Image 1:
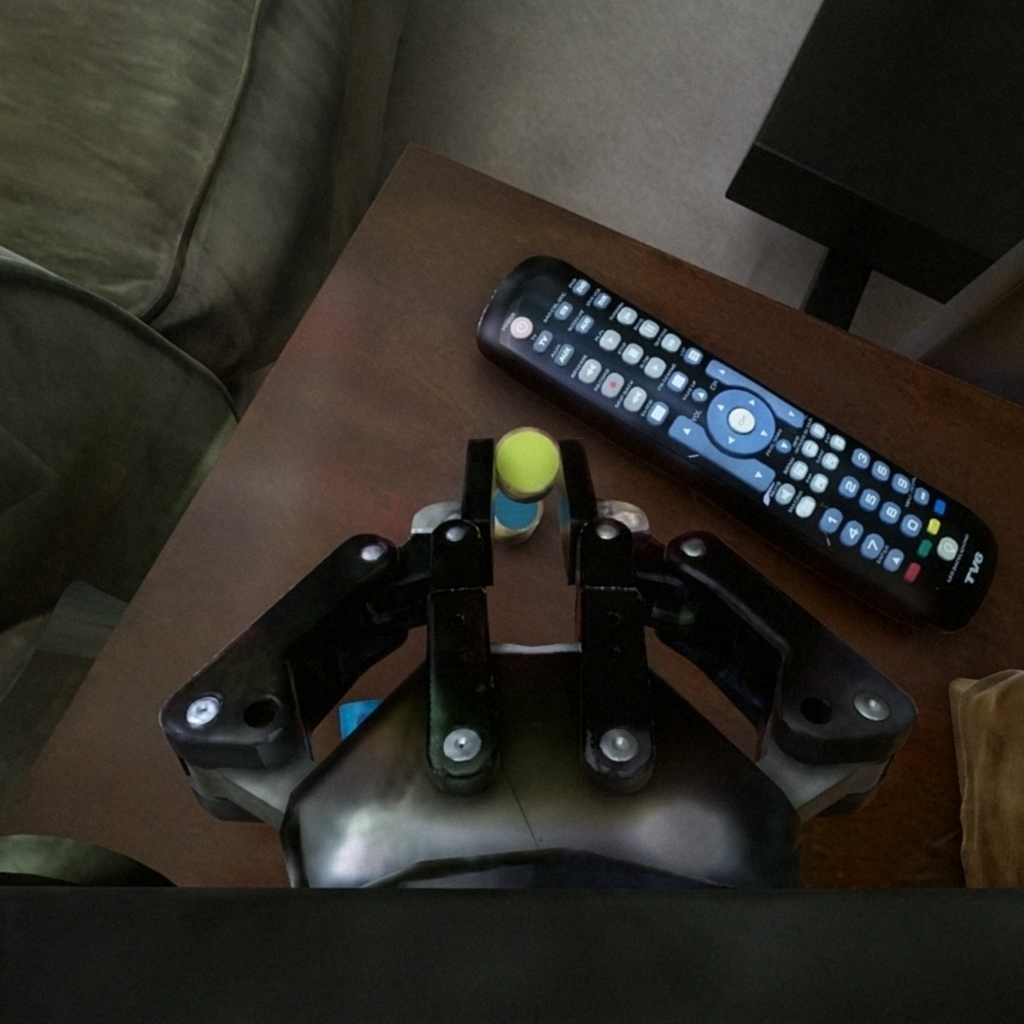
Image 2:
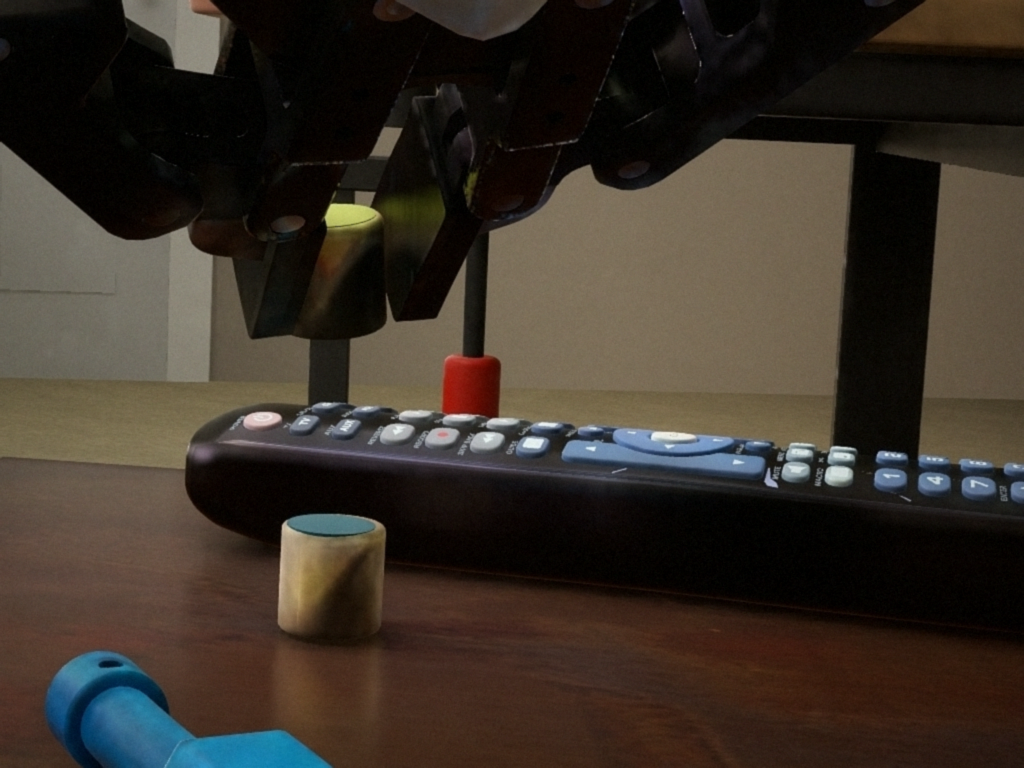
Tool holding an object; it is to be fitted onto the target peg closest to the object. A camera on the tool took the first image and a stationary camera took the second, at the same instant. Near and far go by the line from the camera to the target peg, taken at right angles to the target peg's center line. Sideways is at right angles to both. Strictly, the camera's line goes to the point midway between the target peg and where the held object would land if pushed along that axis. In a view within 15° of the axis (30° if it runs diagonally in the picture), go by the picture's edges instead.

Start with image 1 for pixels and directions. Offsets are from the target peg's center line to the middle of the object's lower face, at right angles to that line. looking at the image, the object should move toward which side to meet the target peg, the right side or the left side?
the right side
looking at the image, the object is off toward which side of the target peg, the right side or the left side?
the left side
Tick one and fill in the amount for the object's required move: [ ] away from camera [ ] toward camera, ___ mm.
Away from camera, 3 mm
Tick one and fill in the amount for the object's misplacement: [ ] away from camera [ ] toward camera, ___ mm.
Toward camera, 3 mm
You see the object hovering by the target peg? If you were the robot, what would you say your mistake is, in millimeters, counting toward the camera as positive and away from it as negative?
+3 mm
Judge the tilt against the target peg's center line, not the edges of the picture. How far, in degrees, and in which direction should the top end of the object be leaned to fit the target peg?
3.3° to the right
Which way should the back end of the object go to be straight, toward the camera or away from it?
Away from the camera, by 11.9°.
